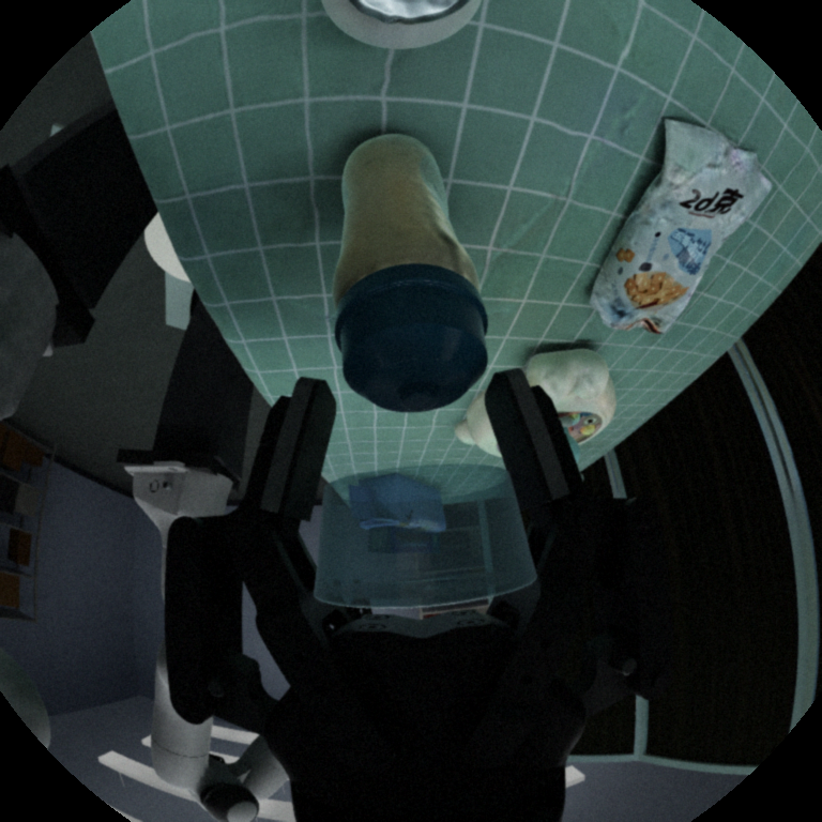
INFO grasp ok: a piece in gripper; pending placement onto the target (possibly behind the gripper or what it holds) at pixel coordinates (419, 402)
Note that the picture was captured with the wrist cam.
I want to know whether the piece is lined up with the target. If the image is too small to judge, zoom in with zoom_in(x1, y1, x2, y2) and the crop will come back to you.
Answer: zoom_in(290, 330, 600, 640)
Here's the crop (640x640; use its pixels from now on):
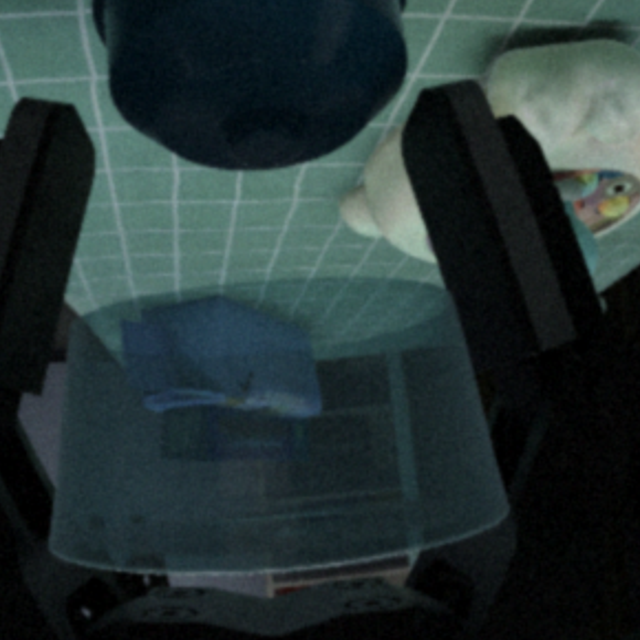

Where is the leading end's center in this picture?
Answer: (262, 326)

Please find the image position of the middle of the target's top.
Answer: (266, 150)

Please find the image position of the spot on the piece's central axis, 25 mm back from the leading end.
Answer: (278, 525)

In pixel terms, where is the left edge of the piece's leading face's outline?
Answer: (76, 338)

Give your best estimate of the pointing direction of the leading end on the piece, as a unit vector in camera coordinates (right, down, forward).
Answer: [-0.07, -0.92, 0.39]

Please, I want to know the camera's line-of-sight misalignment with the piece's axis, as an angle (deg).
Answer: 80°

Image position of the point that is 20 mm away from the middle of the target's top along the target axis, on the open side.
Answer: (279, 293)

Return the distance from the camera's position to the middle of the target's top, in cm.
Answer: 9.5 cm

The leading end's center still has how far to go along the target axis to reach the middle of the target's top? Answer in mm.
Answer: 23.4 mm

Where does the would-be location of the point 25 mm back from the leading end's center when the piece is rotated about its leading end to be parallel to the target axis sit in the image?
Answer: (279, 526)

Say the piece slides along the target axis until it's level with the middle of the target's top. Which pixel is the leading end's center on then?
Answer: (248, 160)

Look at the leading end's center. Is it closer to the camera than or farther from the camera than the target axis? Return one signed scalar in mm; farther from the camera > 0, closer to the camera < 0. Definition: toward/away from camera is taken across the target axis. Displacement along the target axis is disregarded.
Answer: 2.4

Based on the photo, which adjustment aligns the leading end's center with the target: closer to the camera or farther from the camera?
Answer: closer

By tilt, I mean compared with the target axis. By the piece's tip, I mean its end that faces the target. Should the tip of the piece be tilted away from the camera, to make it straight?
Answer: Yes

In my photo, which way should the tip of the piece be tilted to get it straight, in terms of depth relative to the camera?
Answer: Away from the camera
